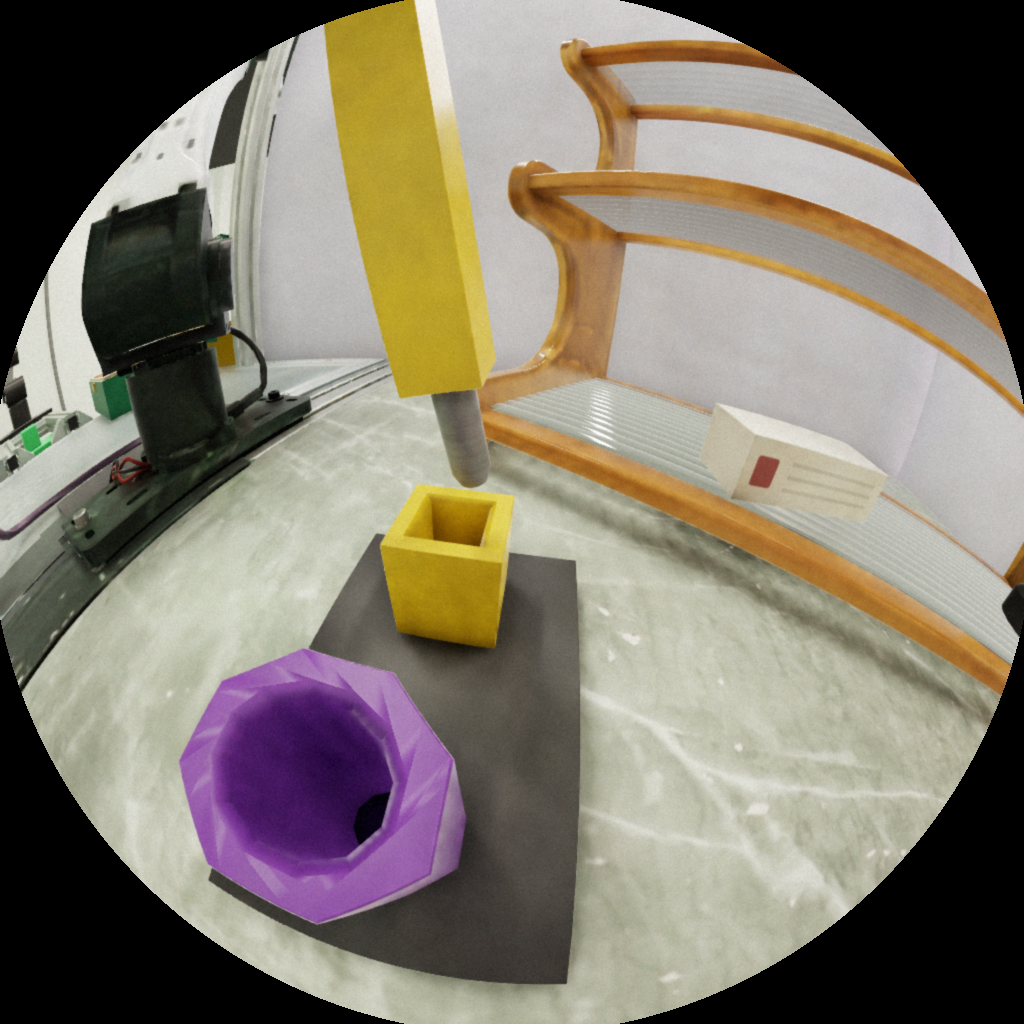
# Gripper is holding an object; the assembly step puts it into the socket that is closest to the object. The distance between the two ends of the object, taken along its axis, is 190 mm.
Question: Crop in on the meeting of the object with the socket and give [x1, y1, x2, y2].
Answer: [300, 270, 670, 640]
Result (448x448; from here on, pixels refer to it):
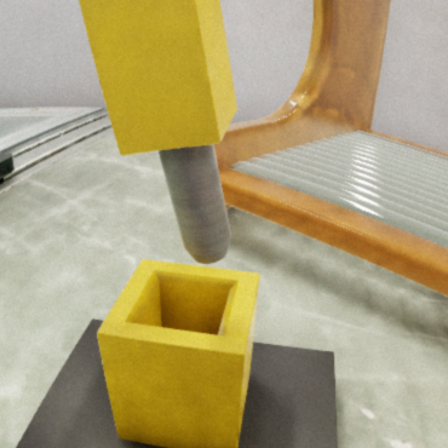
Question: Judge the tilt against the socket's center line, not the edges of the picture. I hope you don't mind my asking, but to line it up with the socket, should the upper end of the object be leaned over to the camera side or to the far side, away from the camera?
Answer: Far side
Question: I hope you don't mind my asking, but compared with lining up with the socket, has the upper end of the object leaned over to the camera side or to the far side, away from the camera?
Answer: Camera side
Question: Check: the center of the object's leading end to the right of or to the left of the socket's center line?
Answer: Right
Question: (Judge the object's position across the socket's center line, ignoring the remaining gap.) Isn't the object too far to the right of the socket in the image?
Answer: Yes
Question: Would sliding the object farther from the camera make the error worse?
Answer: No
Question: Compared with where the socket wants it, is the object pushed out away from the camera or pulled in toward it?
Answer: Pulled in
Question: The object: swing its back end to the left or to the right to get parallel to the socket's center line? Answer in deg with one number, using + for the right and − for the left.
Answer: +13
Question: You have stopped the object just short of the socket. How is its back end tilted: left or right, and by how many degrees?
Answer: Left, 13°
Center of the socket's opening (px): (185, 299)
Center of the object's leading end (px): (210, 254)
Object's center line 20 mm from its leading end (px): (185, 143)
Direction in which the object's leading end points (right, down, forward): [0.13, 0.75, 0.65]
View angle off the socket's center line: 55°
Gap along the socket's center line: 11.9 mm
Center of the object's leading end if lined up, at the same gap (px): (185, 243)
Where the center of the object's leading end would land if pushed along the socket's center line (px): (209, 311)
